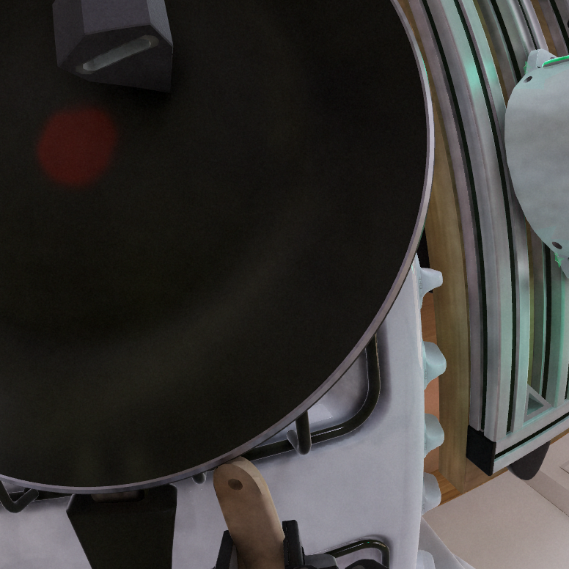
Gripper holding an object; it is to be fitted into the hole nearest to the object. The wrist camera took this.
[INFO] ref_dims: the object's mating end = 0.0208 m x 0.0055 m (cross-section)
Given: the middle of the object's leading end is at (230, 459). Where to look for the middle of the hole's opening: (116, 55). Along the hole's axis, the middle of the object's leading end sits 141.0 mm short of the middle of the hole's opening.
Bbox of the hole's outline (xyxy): [83, 38, 150, 70]
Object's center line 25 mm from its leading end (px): (247, 507)
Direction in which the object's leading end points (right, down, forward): [-0.22, -0.94, -0.27]
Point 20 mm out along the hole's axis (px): (125, 110)
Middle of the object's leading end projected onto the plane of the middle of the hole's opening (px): (132, 60)
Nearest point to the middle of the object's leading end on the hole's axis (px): (220, 472)
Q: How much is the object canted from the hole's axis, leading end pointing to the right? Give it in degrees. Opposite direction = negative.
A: -1
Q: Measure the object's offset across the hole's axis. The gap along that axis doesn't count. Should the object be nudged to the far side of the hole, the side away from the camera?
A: No
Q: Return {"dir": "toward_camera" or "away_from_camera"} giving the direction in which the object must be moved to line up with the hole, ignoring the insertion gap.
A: {"dir": "toward_camera"}
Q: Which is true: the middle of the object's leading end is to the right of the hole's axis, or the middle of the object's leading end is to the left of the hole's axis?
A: Right
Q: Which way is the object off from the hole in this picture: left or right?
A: right
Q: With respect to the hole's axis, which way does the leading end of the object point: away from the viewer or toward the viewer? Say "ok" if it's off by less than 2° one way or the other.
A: ok
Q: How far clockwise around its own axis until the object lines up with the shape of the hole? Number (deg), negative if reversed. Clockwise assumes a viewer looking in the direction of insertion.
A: 10
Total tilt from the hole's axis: 1°
